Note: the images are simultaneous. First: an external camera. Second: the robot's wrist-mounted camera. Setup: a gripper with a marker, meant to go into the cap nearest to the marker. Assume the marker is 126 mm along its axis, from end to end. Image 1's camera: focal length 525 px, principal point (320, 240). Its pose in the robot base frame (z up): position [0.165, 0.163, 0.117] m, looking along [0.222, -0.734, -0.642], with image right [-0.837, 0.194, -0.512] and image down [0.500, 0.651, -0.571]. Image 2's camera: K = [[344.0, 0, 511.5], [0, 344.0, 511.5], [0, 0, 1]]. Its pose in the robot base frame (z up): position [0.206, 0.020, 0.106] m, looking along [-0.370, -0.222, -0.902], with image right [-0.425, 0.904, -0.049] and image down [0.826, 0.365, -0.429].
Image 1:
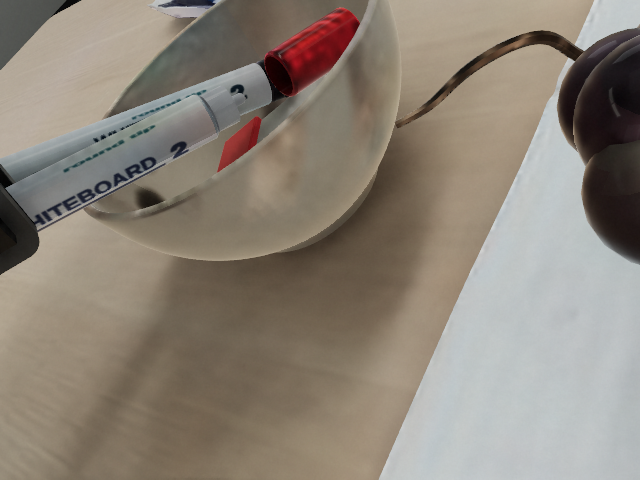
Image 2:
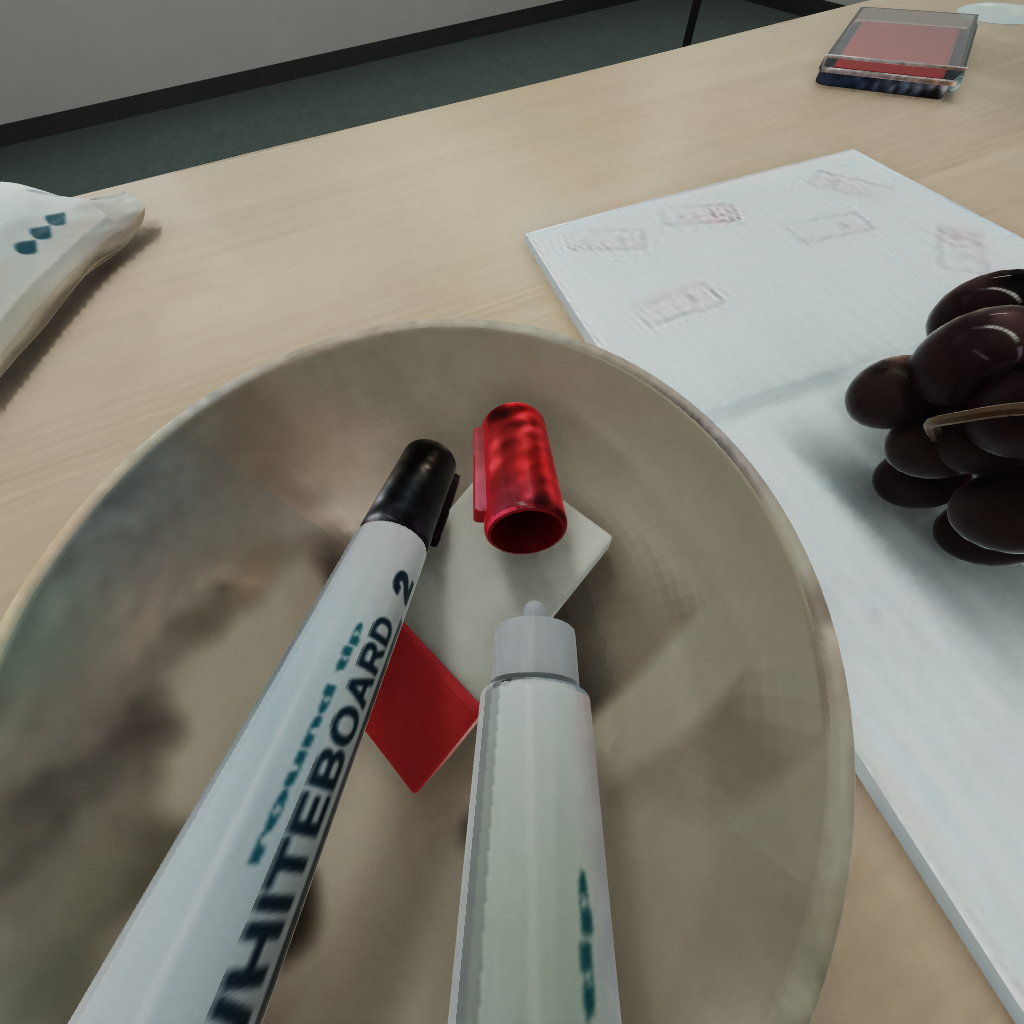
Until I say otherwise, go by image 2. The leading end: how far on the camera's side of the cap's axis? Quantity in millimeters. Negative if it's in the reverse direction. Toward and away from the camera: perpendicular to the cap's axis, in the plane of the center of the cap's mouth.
0.6
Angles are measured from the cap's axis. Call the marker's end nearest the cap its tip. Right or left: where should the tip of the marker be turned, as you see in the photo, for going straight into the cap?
left
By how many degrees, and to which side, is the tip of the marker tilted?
7° to the right
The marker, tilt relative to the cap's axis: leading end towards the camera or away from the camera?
Away
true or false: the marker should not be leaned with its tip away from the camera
true
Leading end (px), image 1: (244, 96)
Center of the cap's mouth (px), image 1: (278, 76)
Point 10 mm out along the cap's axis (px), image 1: (253, 92)
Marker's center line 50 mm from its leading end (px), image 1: (86, 177)
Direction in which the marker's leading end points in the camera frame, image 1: [0.81, -0.51, 0.27]
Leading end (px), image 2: (534, 601)
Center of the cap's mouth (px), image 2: (526, 533)
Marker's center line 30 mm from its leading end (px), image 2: (533, 897)
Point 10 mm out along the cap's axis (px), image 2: (533, 584)
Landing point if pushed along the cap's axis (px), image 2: (525, 531)
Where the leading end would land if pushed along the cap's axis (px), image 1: (278, 74)
